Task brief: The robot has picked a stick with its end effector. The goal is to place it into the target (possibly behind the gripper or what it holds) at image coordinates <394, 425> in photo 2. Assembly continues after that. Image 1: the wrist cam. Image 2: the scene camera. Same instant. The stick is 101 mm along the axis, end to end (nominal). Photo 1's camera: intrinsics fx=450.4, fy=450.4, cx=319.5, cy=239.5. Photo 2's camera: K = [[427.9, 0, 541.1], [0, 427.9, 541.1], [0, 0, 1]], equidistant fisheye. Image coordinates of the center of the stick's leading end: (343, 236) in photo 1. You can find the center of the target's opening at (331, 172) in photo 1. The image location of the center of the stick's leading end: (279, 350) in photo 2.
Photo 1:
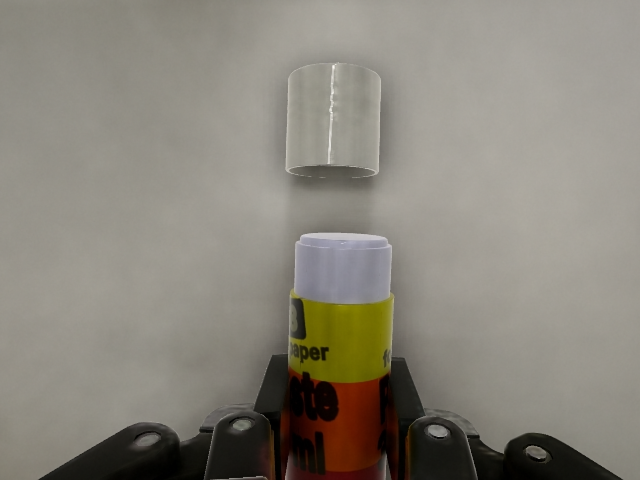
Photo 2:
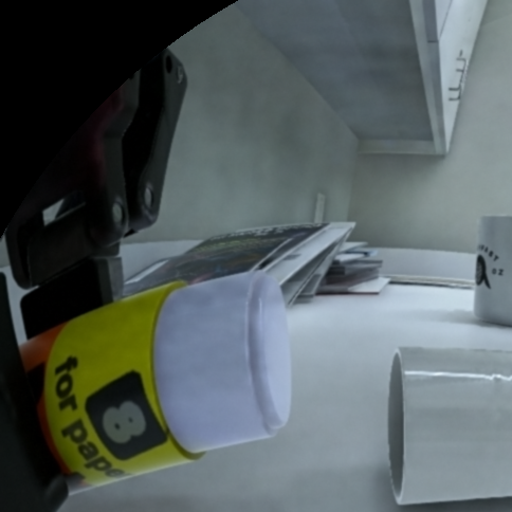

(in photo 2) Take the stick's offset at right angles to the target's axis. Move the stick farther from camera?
Yes
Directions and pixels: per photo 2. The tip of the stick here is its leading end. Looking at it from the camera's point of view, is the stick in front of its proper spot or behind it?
front
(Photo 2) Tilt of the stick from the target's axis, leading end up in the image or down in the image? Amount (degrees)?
up, 5 degrees
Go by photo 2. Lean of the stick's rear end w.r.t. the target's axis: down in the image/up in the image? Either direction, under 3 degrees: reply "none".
down
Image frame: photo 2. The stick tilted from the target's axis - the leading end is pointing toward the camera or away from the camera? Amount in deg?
toward, 2 degrees
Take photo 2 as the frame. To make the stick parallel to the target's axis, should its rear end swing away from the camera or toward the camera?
toward
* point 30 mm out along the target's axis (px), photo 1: (329, 267)
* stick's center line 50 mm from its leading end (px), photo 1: (337, 408)
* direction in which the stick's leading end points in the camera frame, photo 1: [0.03, -0.99, -0.10]
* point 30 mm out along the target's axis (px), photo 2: (235, 438)
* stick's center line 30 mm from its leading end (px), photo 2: (120, 390)
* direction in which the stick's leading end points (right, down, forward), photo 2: [0.92, -0.17, 0.37]
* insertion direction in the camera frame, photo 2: [0.90, -0.10, 0.42]
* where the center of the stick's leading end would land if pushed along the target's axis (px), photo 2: (401, 345)
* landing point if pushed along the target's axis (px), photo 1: (346, 164)
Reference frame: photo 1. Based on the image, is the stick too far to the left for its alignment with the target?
No
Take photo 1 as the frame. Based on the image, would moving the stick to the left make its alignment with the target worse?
No
